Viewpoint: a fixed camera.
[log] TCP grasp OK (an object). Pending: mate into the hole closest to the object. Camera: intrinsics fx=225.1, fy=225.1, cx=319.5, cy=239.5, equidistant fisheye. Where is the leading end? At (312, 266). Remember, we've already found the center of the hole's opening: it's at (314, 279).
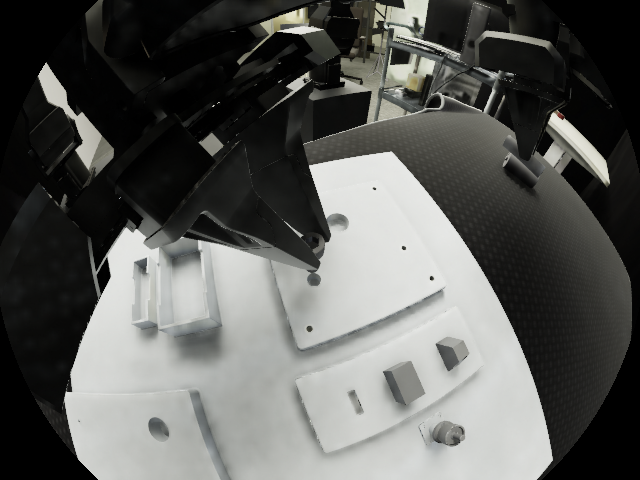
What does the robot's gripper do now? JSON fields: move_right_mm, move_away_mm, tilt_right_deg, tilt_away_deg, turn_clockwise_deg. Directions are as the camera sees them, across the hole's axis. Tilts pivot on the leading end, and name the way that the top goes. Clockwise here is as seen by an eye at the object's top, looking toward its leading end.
{"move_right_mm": 1.1, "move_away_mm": -3.9, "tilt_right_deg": 0, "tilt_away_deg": 1, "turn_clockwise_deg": 0}
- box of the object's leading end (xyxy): [305, 260, 318, 273]
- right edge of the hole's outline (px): (321, 279)
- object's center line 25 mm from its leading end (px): (312, 245)
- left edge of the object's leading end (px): (305, 266)
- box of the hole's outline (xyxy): [307, 273, 320, 286]
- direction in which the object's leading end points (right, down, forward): [-0.03, 0.53, 0.85]
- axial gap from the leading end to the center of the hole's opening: 11.0 mm
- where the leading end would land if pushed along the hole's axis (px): (312, 274)
